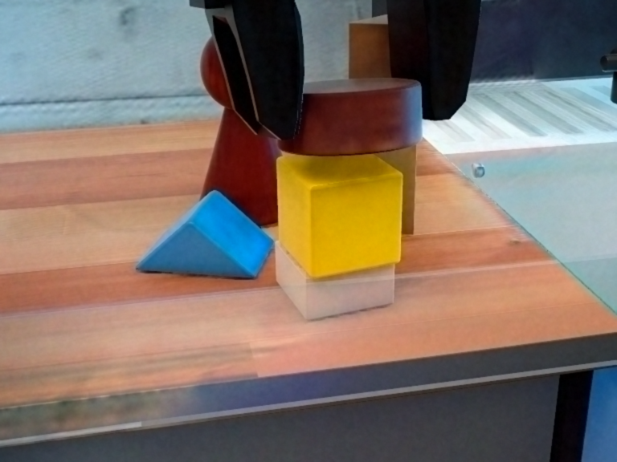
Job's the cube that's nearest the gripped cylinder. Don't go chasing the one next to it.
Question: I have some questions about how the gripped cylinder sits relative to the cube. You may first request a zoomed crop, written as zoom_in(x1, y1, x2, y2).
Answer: zoom_in(230, 0, 510, 280)
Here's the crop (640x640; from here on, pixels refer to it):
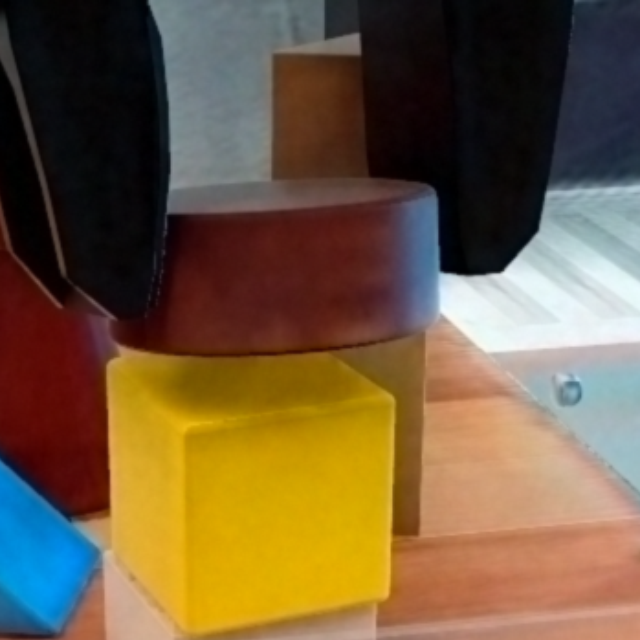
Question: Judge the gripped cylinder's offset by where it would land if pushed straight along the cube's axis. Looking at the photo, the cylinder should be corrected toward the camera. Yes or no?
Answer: No
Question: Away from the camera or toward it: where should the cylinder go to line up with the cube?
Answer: Away from it
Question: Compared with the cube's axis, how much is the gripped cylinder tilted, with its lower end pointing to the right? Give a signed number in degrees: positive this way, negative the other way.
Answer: 3
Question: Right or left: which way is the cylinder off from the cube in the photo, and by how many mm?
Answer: Right, 3.4 mm
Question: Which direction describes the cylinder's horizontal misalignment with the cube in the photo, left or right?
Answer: Right
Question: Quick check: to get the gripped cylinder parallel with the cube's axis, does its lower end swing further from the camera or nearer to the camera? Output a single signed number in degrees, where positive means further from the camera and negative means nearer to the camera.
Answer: 9
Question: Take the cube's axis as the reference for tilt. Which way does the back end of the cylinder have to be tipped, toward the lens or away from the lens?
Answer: Toward the lens
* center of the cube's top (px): [246, 375]
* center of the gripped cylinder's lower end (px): [273, 329]
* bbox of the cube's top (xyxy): [102, 329, 399, 427]
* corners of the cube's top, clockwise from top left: [102, 356], [302, 329], [399, 394], [182, 427]
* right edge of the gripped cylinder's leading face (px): [440, 320]
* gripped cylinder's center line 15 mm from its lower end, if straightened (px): [274, 210]
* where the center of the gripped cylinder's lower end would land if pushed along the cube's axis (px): [273, 383]
